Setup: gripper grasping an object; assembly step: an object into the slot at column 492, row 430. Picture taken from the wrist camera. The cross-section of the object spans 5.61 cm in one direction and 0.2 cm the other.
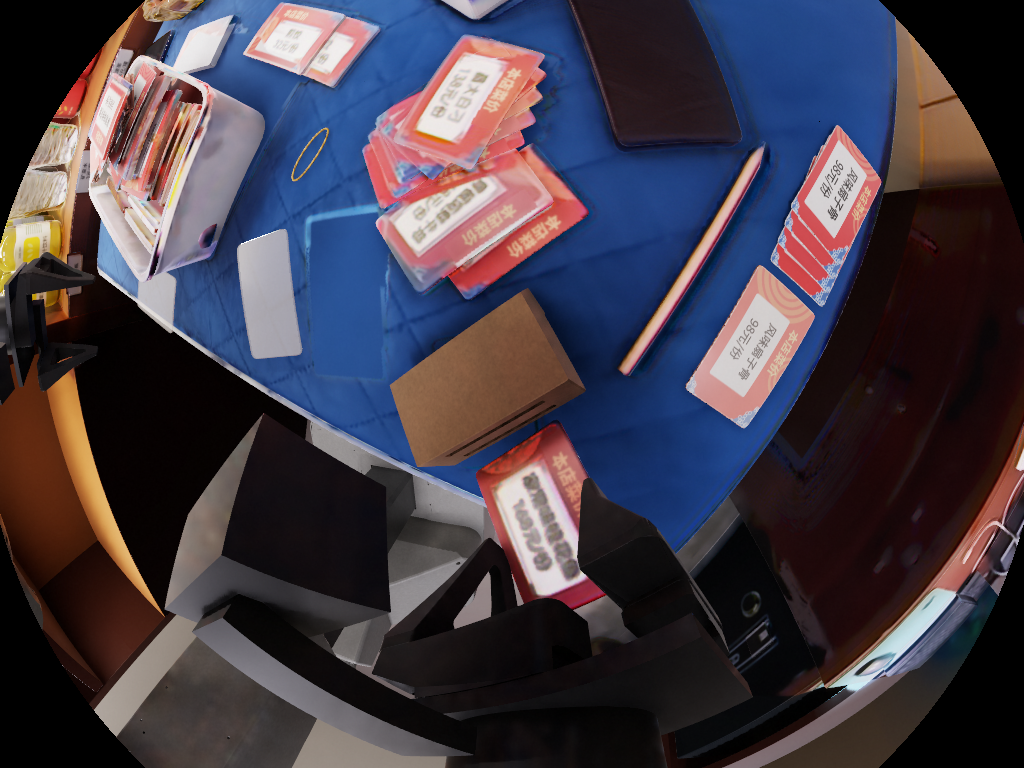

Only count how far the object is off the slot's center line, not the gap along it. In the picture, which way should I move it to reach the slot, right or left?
left
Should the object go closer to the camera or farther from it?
Closer
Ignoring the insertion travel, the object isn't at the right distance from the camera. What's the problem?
It's too far from the camera.
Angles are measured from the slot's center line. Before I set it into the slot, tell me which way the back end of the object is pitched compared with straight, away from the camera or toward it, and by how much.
Toward the camera by 16°
